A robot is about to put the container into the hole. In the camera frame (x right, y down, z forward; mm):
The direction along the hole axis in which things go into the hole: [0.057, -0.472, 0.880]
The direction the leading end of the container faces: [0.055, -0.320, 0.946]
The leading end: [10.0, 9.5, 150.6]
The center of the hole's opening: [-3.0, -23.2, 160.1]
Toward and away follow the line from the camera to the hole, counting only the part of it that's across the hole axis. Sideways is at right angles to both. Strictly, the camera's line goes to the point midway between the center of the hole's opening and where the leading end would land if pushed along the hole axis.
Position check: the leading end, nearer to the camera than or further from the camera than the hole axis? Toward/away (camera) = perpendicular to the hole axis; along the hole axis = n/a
Further
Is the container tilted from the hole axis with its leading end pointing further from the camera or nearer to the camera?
Further
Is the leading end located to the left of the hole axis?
No
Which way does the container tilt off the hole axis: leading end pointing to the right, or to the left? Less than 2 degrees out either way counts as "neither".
neither
